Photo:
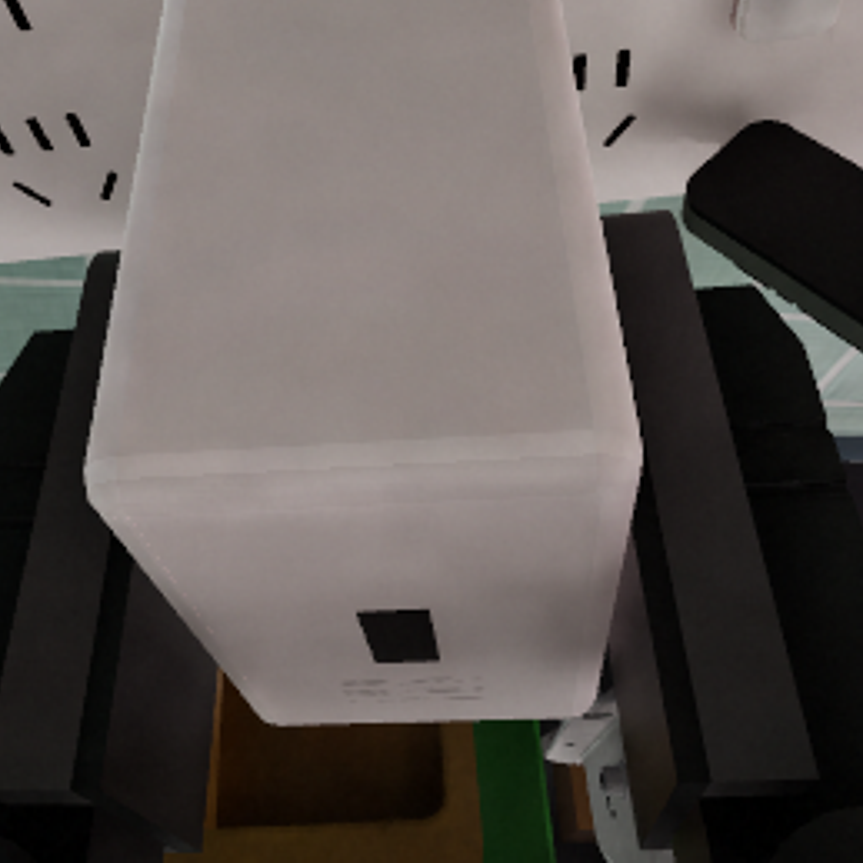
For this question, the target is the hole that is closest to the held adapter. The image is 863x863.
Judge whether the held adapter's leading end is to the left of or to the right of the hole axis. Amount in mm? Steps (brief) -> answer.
Leading end at [414, 461], hole at [306, 590]
Gap along the axis ≈ 28.0 mm
Pushed straight in, it lands at [436, 560]
Its miss has a component of 131.9 px to the right
Scale that way ≈ 8.56 px/mm
Offset = 131.9 / 8.56 = 15.4 mm
Answer: 15.4 mm right
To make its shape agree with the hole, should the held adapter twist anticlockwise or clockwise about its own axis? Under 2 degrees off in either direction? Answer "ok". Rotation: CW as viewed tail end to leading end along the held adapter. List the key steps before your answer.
Across its leading end, its midline runs from [273, 469] to [560, 454]
Matched to the hole, that would run from [272, 472] to [559, 450]
So it's rolled about 1° clockwise
Answer: ok
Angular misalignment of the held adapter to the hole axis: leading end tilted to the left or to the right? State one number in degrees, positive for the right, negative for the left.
-1
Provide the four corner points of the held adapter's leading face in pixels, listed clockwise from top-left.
[283, 273], [534, 254], [595, 721], [259, 729]
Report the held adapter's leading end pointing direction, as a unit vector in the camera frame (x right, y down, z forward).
[0.13, 0.61, 0.78]
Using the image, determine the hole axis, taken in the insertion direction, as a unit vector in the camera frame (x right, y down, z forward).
[0.15, 0.59, 0.79]
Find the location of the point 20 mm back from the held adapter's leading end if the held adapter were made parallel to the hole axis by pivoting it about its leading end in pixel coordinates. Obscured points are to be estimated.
[391, 359]
